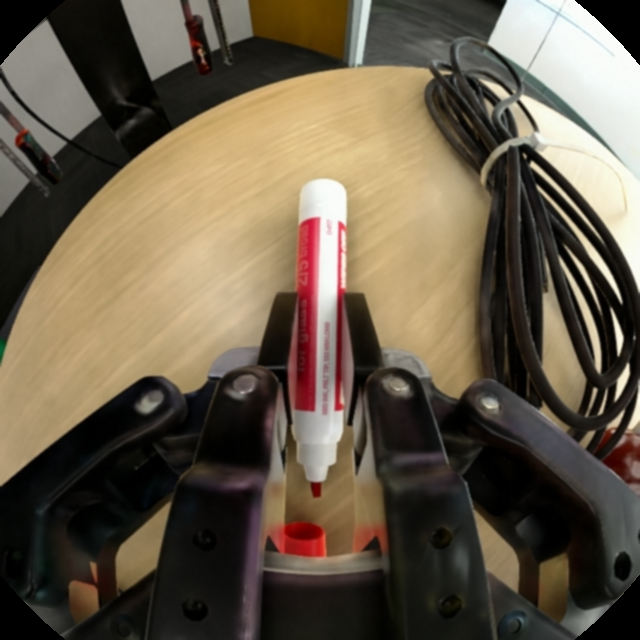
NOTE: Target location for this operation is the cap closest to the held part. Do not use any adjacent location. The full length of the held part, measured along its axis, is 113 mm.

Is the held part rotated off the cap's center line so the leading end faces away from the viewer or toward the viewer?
Away
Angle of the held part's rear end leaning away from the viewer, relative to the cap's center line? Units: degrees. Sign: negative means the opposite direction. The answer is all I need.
-3
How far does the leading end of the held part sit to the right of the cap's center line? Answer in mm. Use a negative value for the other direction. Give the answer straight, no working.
4
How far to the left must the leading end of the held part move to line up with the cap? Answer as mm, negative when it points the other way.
4
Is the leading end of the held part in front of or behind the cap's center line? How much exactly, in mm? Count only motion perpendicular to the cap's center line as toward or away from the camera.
In front, 2 mm
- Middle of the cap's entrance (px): x=302, y=531
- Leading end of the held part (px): x=316, y=496
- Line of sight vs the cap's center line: 61°
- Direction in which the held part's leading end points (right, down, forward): [-0.02, 0.98, -0.20]
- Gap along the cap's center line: 15 mm
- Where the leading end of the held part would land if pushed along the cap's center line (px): x=315, y=533
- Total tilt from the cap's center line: 3°
